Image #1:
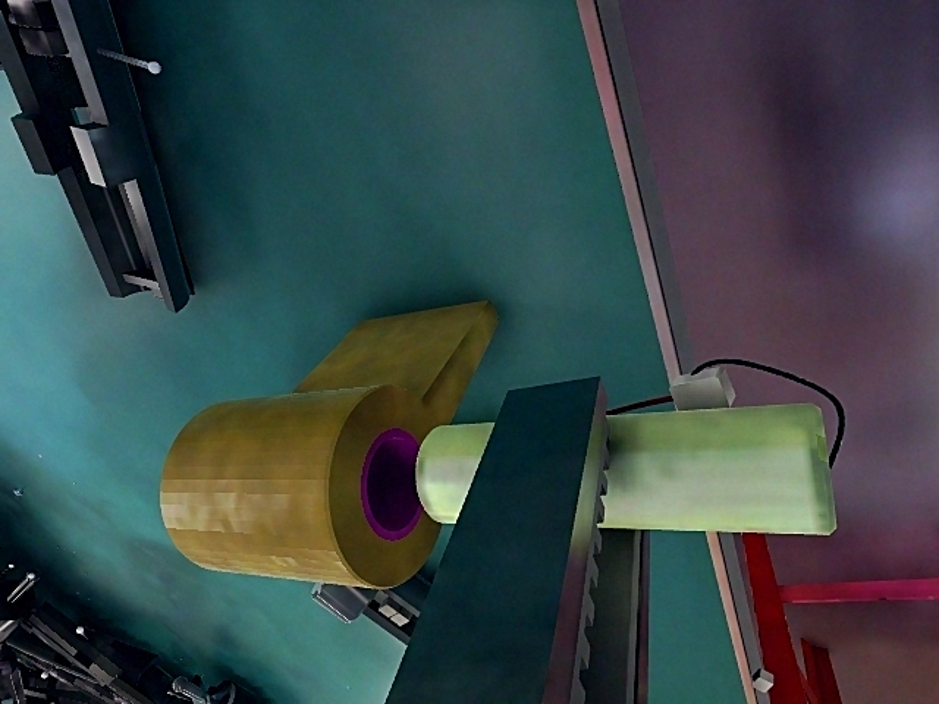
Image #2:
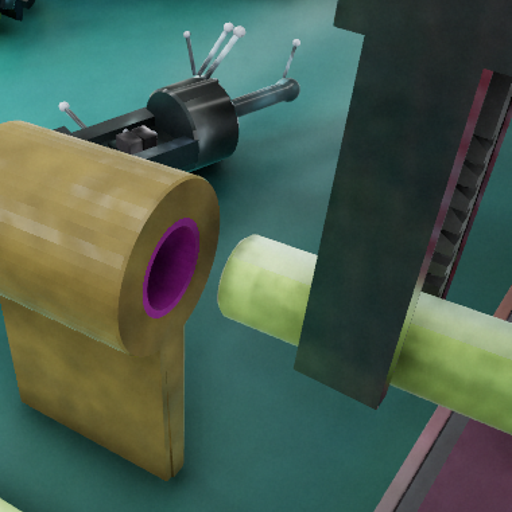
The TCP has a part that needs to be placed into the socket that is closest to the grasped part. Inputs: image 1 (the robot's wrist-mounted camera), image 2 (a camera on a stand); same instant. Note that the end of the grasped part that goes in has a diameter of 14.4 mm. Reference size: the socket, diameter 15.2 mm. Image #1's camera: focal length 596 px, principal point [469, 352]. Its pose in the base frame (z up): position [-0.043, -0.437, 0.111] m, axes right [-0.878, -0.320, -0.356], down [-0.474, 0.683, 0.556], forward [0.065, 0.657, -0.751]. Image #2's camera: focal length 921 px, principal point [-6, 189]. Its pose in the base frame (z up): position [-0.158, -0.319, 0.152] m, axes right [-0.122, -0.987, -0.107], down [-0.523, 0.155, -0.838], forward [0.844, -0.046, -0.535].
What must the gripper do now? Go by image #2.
Shift the part 3.0 mm toward the bottom of the picture and 1.6 mm toward the viewer. Then slide it straight in.
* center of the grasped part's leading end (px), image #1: [437, 473]
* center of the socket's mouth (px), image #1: [396, 483]
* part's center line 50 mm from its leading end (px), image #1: [811, 467]
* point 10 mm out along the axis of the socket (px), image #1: [447, 483]
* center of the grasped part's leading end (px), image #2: [235, 273]
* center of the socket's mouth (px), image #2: [172, 268]
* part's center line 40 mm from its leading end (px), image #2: [496, 372]
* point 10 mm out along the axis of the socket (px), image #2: [225, 289]
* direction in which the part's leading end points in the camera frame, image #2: [-0.75, -0.29, 0.59]
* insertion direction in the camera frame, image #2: [-0.75, -0.29, 0.60]
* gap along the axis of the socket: 10.1 mm
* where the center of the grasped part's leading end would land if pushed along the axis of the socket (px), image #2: [182, 253]
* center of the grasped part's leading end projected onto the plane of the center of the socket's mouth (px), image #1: [385, 473]

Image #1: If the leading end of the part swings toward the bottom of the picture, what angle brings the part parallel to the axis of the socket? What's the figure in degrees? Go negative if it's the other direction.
-1
